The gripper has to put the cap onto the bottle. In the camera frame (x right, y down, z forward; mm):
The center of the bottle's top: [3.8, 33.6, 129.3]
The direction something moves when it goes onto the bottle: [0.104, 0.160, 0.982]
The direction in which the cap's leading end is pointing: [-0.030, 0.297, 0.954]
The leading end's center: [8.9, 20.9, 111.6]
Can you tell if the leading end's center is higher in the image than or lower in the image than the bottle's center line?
Higher
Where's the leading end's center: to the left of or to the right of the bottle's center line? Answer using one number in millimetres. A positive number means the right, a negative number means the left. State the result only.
7.2
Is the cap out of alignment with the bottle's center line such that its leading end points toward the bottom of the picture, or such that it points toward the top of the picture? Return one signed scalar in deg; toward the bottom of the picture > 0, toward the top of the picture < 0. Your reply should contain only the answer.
8
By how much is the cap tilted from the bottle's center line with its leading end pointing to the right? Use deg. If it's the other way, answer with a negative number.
-8
